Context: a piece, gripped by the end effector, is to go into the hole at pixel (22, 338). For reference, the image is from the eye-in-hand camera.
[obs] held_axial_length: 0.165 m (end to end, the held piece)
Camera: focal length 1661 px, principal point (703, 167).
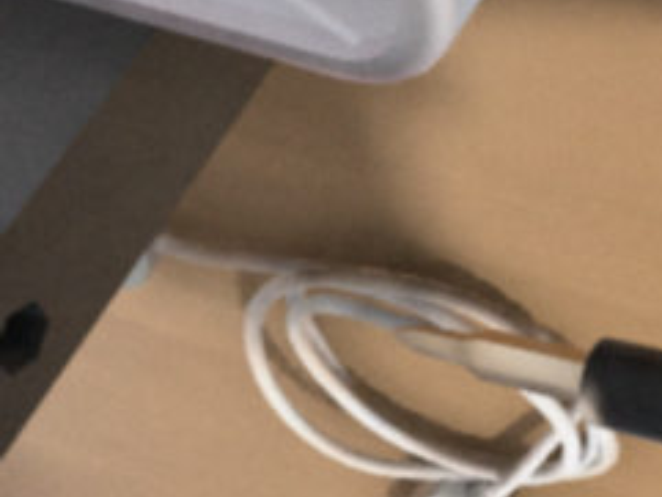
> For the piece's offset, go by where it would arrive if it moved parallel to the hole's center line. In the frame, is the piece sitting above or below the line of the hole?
Above
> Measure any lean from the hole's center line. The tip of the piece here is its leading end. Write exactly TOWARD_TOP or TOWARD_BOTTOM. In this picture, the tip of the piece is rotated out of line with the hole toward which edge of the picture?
TOWARD_BOTTOM
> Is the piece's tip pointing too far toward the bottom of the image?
Yes
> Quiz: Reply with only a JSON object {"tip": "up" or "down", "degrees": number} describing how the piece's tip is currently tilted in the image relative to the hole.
{"tip": "down", "degrees": 2}
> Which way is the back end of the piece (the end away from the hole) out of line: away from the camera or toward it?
Toward it
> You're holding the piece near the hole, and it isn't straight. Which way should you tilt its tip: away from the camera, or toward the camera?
toward
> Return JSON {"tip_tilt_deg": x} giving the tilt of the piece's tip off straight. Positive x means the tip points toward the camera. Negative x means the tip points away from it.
{"tip_tilt_deg": -5}
